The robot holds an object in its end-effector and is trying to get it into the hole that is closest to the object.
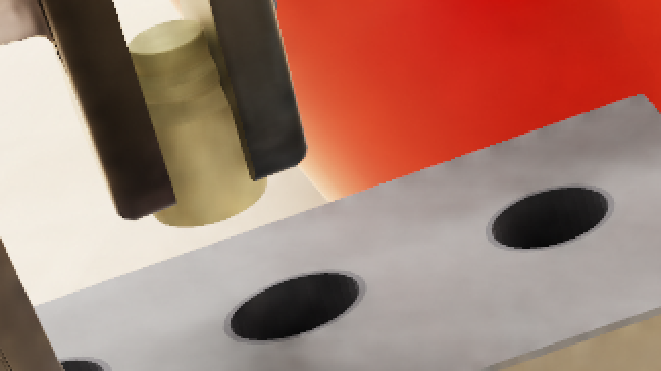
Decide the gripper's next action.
Swing the object's top 3° left and 7° away from the camera, pivoting on its bottom. Move the object 5.1 mm right and 7.5 mm towards the camera. Then slide it straight in.
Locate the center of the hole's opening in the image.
[294, 306]
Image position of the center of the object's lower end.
[210, 200]
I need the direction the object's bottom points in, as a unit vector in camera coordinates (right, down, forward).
[0.25, 0.80, 0.54]
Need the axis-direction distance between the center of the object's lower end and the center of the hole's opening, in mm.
12.5
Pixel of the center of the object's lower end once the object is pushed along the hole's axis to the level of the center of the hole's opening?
[243, 292]
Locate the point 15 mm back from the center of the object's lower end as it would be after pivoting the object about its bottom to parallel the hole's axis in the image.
[170, 85]
